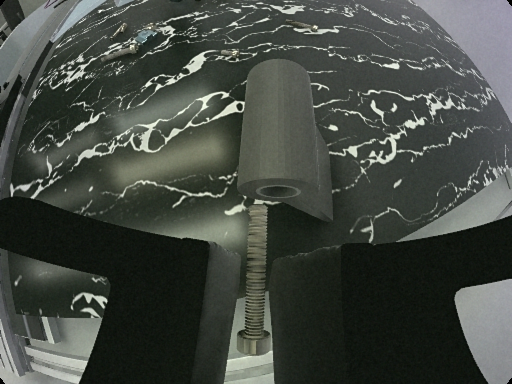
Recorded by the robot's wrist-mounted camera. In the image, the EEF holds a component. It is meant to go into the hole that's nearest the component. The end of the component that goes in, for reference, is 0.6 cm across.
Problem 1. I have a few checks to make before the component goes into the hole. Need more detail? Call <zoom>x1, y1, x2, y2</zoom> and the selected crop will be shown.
<zoom>180, 160, 340, 320</zoom>
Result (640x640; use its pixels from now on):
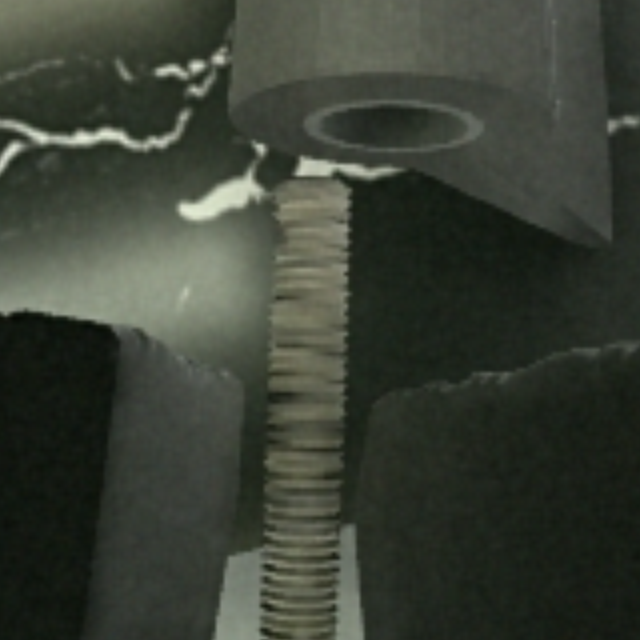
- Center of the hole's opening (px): x=393, y=128
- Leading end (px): x=312, y=182
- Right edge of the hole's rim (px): x=469, y=131
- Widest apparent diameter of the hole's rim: 153 px
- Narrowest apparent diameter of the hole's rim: 43 px
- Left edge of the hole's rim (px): x=316, y=126
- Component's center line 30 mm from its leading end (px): x=300, y=570
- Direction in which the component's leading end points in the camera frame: [0.03, -0.95, 0.31]
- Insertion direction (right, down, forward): [0.05, -0.96, 0.28]
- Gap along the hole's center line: 4.1 mm
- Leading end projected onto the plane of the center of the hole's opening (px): x=315, y=132

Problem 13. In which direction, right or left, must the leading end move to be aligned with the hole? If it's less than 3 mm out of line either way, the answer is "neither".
Right

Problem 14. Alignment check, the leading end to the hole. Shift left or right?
Right

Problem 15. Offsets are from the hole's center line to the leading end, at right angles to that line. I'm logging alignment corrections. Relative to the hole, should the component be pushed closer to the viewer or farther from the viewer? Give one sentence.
It should be pushed closer to the viewer.

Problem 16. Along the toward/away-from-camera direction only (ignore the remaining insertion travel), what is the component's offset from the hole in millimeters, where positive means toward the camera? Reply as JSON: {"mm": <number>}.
{"mm": -1.9}
